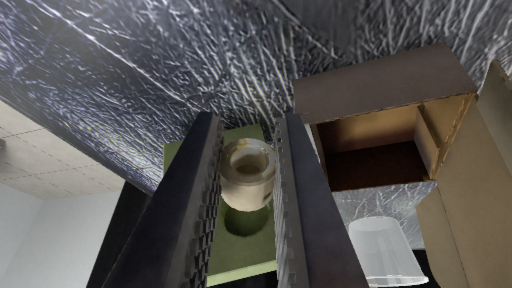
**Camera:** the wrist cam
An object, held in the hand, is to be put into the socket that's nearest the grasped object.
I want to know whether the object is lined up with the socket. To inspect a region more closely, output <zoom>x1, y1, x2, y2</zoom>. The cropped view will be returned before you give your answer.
<zoom>180, 110, 350, 280</zoom>
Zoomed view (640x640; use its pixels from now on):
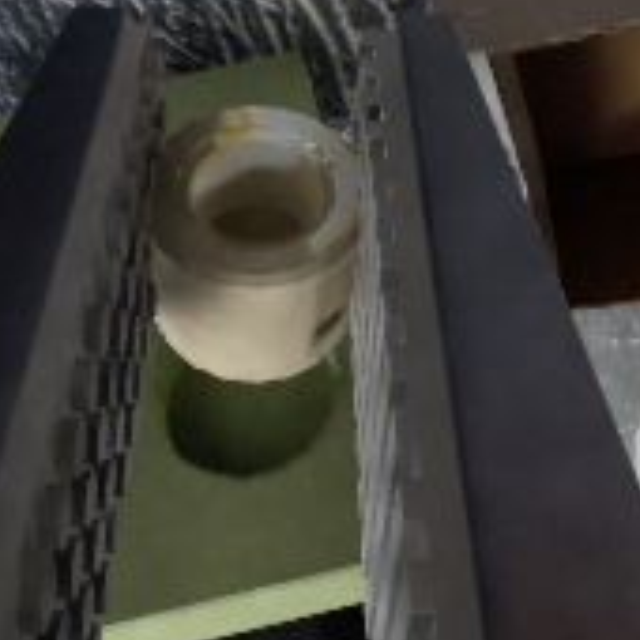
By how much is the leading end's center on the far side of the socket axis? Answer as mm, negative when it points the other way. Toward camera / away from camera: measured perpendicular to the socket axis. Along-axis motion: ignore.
-4.2
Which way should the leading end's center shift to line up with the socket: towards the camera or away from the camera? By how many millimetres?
Away, 4.2 mm
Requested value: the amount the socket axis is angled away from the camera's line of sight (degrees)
22°
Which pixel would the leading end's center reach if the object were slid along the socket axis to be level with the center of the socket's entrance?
[284, 401]
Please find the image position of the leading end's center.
[254, 294]
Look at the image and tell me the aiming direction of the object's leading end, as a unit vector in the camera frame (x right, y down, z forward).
[-0.03, 0.68, 0.74]
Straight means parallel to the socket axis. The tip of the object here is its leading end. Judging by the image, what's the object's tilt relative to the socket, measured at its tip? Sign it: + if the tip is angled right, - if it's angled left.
-9°
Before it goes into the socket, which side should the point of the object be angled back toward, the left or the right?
It should be angled back toward the right.
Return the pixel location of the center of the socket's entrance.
[243, 379]
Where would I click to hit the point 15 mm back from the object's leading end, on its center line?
[255, 195]
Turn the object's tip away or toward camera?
away
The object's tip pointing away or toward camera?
toward
